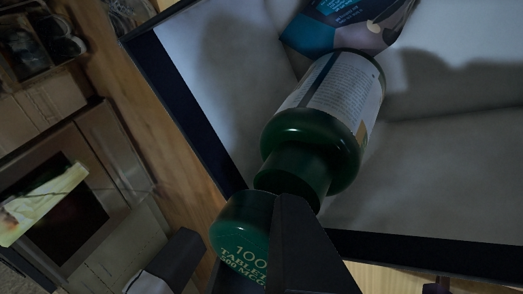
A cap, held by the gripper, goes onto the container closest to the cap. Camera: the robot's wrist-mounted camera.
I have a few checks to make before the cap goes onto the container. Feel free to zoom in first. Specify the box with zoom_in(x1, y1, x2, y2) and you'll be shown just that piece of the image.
zoom_in(200, 134, 360, 294)
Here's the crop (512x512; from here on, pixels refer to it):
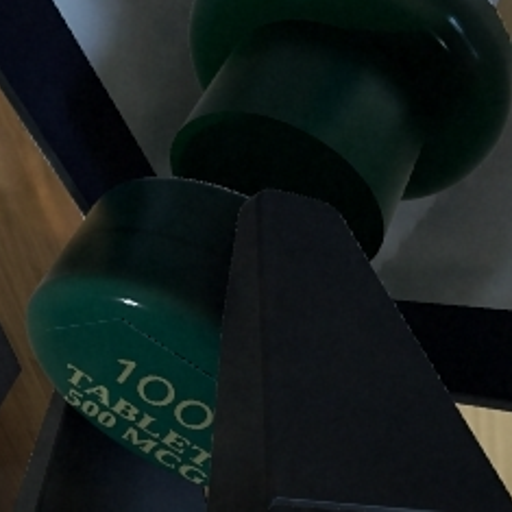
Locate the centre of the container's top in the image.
[272, 198]
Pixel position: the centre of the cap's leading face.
[226, 284]
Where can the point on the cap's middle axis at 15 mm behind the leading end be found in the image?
[175, 383]
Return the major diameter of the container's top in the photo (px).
233 px
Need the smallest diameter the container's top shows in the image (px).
137 px
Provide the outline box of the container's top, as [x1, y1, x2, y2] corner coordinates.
[169, 111, 383, 276]
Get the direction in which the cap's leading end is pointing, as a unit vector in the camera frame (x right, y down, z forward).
[0.42, -0.61, 0.67]
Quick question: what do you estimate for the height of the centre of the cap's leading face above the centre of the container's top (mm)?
12.7 mm
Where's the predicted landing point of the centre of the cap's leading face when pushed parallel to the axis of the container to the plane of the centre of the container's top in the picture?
[264, 212]
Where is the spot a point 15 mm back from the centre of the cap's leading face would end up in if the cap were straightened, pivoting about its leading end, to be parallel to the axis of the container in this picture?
[173, 382]
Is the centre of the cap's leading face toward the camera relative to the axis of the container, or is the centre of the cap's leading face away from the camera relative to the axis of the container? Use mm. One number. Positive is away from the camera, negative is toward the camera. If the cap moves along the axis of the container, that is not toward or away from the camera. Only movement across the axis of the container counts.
3.7
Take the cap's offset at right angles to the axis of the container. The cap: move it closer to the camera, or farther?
Closer
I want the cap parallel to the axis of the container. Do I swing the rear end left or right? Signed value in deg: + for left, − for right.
1.1
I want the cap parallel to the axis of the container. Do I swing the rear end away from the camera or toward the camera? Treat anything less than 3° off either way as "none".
none
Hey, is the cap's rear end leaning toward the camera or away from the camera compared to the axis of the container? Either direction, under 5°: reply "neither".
neither
